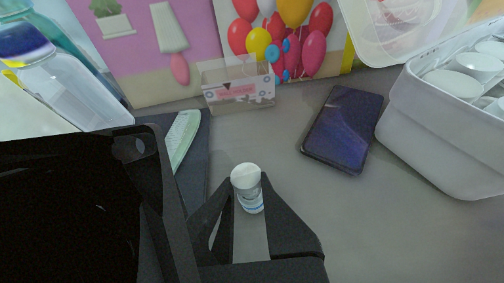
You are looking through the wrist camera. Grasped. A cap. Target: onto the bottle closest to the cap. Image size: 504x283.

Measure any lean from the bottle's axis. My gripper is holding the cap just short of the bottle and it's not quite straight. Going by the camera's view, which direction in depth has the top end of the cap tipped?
Away from the camera
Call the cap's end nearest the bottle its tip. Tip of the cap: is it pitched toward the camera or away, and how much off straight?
Toward, 10°
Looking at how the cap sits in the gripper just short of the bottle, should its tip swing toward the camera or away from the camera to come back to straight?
Its tip should swing 10° away from the camera.
